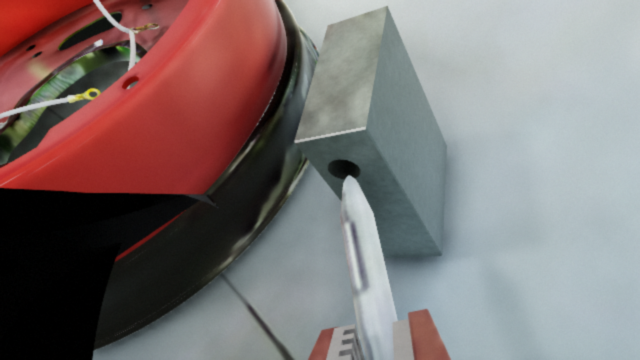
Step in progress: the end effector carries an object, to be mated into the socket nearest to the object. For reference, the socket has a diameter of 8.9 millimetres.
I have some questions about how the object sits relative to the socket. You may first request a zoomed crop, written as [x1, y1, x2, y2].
[260, 120, 410, 270]
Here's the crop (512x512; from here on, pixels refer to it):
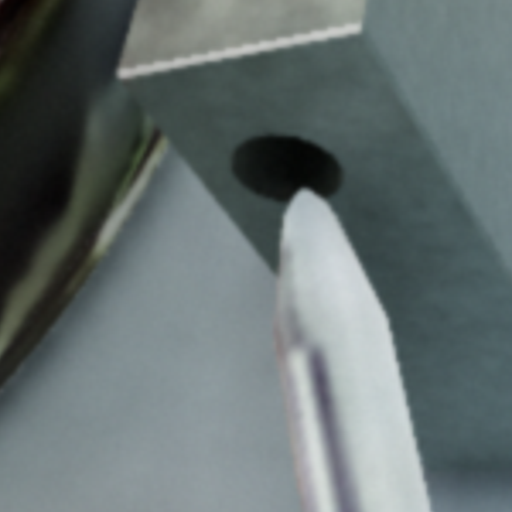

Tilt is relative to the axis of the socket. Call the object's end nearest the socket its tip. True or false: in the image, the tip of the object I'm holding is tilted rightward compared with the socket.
False

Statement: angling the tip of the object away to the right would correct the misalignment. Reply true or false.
true

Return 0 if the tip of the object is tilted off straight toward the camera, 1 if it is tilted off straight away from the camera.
1

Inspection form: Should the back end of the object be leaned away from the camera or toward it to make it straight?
The back end should be leaned 10° away from the camera.

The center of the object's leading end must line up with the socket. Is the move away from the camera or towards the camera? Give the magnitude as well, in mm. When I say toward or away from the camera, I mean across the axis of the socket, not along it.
Away, 0.3 mm

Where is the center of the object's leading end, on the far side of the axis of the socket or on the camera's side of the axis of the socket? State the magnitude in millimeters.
Camera's side, 0.3 mm
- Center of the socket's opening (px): (286, 170)
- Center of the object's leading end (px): (303, 193)
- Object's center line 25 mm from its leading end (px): (357, 469)
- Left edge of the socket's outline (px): (229, 159)
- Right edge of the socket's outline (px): (343, 181)
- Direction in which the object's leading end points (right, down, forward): [-0.10, -0.73, 0.67]
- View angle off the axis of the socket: 55°
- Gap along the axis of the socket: 2.0 mm
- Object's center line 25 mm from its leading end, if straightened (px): (247, 490)
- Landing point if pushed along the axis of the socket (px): (307, 172)
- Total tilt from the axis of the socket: 18°
